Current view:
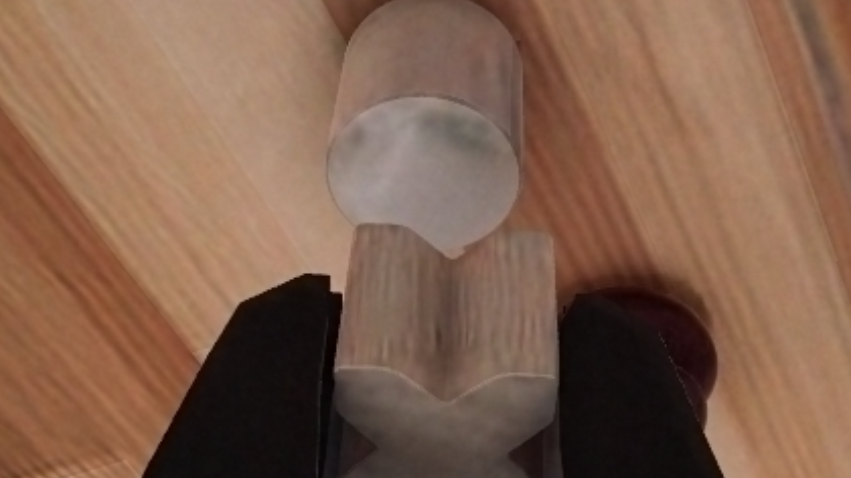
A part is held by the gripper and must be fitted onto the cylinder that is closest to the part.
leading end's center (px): (449, 304)
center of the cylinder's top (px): (423, 178)
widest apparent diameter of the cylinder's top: 200 px
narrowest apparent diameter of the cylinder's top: 160 px
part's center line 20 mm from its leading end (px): (444, 423)
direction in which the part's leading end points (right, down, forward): [0.03, -0.63, 0.77]
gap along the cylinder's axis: 31.8 mm
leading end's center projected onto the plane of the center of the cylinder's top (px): (458, 156)
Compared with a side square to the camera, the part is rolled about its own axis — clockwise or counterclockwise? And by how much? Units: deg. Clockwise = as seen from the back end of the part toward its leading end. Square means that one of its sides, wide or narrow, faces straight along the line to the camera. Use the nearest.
0°
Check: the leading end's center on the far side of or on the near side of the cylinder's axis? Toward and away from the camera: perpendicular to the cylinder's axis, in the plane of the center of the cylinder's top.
near side
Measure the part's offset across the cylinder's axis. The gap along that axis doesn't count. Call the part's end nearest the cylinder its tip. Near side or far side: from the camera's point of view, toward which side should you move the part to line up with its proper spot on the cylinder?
Far side
